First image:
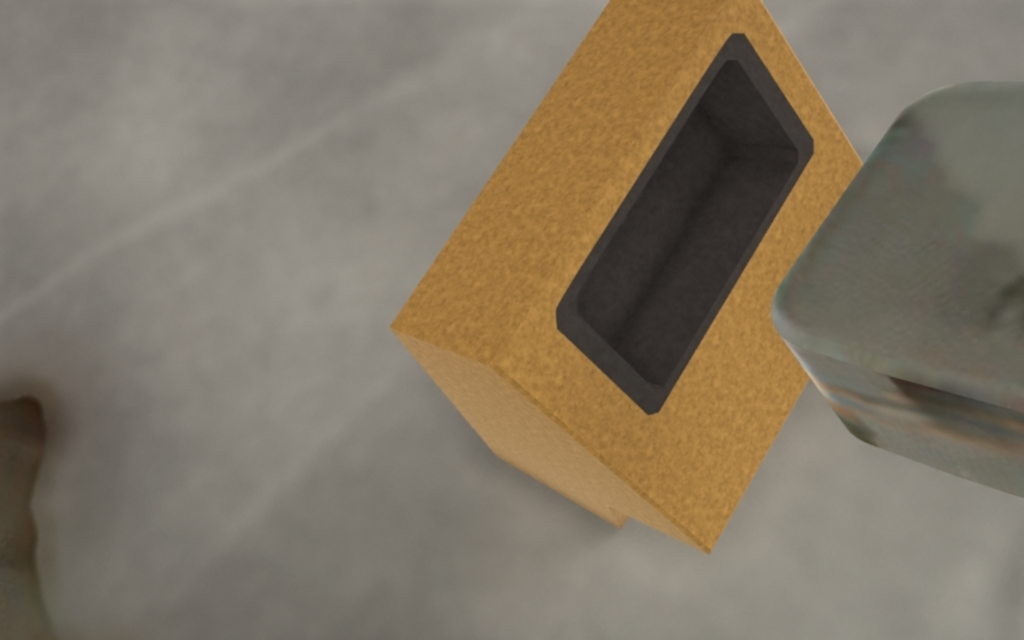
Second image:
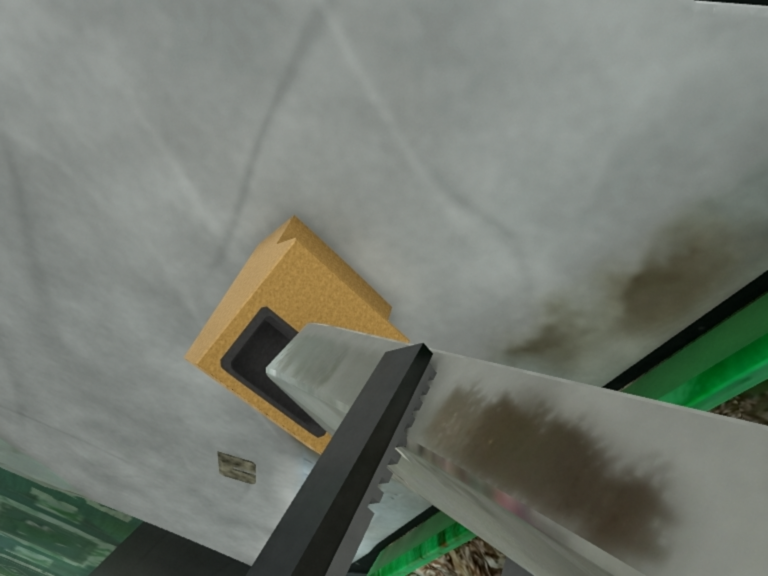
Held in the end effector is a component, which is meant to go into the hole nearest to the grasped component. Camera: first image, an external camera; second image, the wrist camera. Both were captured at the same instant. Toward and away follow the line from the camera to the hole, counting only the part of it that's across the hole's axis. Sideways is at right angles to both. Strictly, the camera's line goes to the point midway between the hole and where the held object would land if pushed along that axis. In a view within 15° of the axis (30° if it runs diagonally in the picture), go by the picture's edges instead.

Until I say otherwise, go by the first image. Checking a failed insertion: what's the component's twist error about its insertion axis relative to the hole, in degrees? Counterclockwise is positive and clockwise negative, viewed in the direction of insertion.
-6°
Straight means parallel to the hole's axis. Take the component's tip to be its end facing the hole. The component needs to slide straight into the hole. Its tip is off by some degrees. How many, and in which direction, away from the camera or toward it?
4 degrees, away from the camera.
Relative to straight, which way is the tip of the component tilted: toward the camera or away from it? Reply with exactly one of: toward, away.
away
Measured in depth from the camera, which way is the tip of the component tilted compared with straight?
Away from the camera
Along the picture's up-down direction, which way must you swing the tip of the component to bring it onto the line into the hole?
Upward
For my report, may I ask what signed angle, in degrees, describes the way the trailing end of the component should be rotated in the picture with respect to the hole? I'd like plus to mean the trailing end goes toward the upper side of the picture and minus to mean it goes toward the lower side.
-2°
